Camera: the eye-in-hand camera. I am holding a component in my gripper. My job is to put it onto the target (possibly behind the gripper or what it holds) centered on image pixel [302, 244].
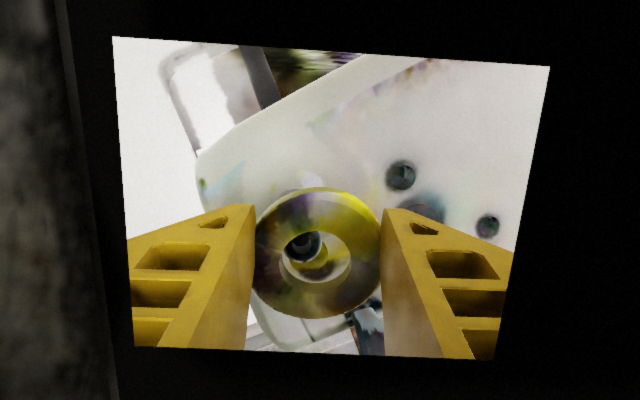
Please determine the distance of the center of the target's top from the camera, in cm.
13.1 cm
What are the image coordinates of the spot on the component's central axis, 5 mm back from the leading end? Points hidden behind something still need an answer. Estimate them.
[314, 262]
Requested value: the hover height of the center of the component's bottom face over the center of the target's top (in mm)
7.6 mm
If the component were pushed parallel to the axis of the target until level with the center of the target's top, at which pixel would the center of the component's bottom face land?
[311, 242]
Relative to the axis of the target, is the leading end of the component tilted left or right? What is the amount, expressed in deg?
right, 9°
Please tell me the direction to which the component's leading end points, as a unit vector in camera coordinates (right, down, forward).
[0.01, -0.39, 0.92]
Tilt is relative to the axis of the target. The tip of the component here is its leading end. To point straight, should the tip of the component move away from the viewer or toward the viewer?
away
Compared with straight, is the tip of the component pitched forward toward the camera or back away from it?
The tip is pitched forward toward the camera.
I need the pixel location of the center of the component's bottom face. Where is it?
[314, 252]
